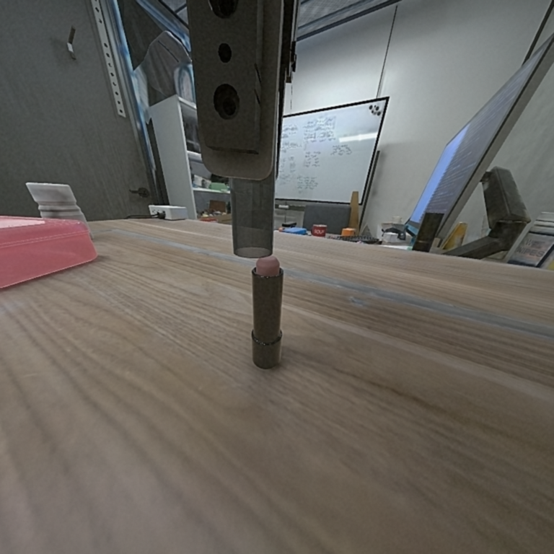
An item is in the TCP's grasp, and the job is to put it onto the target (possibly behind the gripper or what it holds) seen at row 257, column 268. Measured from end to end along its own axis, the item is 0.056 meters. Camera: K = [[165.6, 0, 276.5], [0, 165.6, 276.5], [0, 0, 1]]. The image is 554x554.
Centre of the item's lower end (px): (253, 252)
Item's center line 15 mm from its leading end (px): (253, 219)
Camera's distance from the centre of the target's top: 8.0 cm
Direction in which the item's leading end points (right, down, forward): [-0.05, 0.91, 0.42]
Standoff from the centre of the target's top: 2.2 mm
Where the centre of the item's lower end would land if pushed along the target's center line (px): (253, 256)
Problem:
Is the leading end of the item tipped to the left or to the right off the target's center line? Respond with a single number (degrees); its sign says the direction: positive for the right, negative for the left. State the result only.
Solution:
-1
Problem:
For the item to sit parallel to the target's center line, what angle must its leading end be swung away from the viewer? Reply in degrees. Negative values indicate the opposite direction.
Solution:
0
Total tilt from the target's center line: 1°
